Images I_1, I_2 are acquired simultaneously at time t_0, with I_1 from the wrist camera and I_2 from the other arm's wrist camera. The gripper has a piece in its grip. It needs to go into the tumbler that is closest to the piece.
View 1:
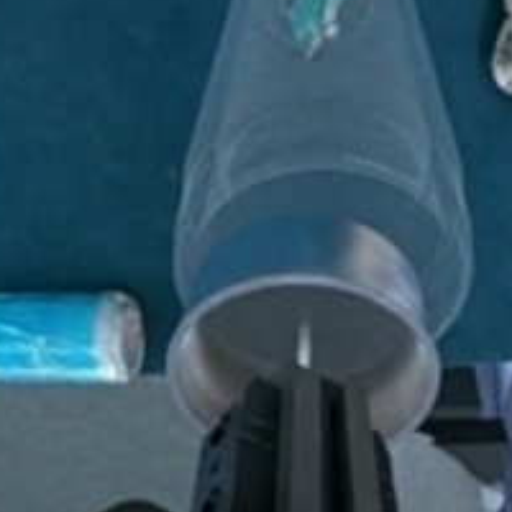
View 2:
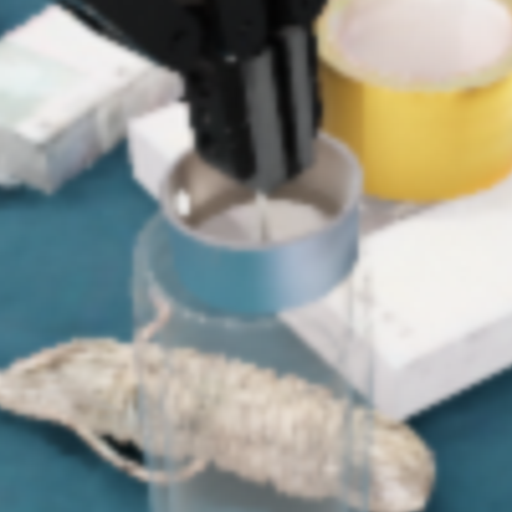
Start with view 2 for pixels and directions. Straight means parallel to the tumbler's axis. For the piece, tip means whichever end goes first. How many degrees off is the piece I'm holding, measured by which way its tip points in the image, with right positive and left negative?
3°
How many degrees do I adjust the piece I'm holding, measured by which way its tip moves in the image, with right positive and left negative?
-3°
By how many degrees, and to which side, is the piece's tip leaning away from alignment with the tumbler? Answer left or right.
3 degrees, right
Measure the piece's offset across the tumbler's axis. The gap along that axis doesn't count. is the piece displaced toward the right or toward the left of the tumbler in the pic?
toward the right
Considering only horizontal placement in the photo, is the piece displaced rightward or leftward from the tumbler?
It's displaced rightward.
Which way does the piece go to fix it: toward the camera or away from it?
Away from the camera, 4.7 mm.
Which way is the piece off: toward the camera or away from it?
Toward the camera, 4.7 mm.
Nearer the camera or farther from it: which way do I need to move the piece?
Farther from it.
